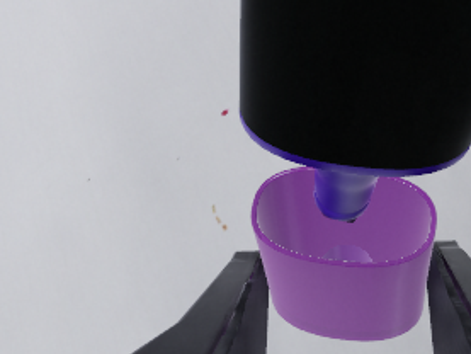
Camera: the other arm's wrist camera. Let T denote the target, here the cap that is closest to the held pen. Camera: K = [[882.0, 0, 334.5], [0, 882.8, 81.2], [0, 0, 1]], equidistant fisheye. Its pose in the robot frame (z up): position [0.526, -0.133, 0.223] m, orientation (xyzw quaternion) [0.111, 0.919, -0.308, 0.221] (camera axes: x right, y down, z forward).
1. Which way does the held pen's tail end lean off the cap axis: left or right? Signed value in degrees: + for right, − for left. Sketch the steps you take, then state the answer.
Leading end at (338, 218)
30 mm back along its center line: (362, 92)
If it were straight, that would be at (330, 88)
The difference has a component of 31.7 px right
At about 8.86 px/mm, that's 31.7 / 8.86 = 3.6 mm
Its tail end leans asin(3.6 / 30) = 7° that way, so its leading end points left
Final answer: 7
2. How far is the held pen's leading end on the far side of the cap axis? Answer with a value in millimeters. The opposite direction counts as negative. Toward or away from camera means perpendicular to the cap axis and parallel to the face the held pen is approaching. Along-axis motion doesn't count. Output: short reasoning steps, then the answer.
Leading end at (338, 218), cap at (343, 214)
Gap along the axis ≈ 2.1 mm
Pushed straight in, it lands at (338, 225)
Its miss has a component of 10.9 px closer to the camera
Scale that way ≈ 6.08 px/mm
Offset = 10.9 / 6.08 = 1.8 mm
Final answer: -1.8
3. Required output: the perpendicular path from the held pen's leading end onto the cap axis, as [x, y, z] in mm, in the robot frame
[-0.7, -1.8, -0.4]
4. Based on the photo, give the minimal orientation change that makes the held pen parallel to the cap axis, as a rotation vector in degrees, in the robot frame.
[1, 7, 1]
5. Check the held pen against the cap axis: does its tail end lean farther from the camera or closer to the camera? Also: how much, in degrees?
1 degree closer
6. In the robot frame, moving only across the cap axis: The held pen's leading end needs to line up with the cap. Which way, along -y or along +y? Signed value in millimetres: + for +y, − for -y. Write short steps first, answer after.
Move right ≈ 0.7 mm, along [-0.89, 0.02, -0.45]
Move farther from the camera ≈ 1.8 mm, along [-0.02, -1.00, -0.01]
y: 0.7 × 0.02 + 1.8 × -1.0 = -1.8 mm
Final answer: -1.8
